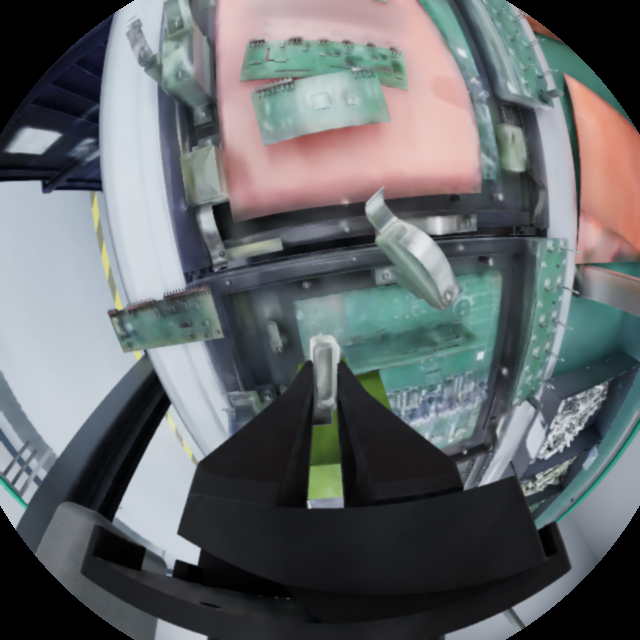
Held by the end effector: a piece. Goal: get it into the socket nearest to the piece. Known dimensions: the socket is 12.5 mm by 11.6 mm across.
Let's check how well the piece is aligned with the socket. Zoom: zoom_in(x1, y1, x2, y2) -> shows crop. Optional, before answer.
zoom_in(240, 330, 400, 490)
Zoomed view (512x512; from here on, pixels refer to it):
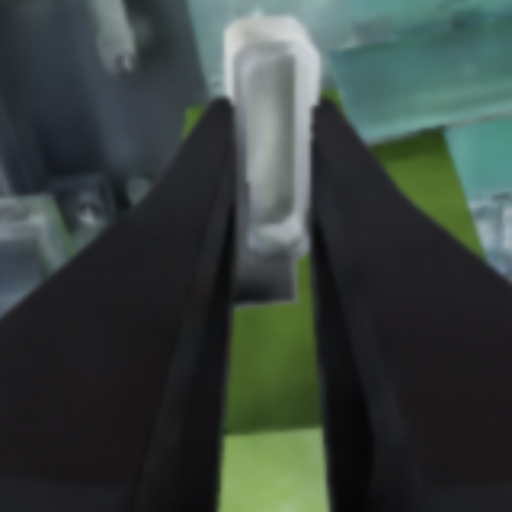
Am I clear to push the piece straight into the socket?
Not yet. Swing the piece's tail end 9° to the left and 3° toward the viewer, pivoting on its leading end. Twist it 9° clockwise, as seen from its tail end. Shift the piece 3 mm to the left and 10 mm away from the viewer. Then push it straight in.
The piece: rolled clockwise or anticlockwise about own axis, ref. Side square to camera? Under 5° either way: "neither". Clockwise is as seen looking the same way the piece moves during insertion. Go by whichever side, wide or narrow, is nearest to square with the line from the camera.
Anticlockwise
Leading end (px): (270, 241)
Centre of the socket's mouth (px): (257, 280)
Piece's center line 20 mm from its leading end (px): (270, 130)
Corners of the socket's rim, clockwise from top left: (223, 262), (291, 255), (294, 300), (221, 307)
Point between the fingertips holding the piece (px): (272, 129)
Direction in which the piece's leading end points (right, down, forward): [0.01, 0.95, 0.32]
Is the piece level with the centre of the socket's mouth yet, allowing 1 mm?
No
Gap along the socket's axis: 17 mm
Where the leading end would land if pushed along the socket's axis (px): (285, 315)
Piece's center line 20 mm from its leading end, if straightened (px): (250, 136)
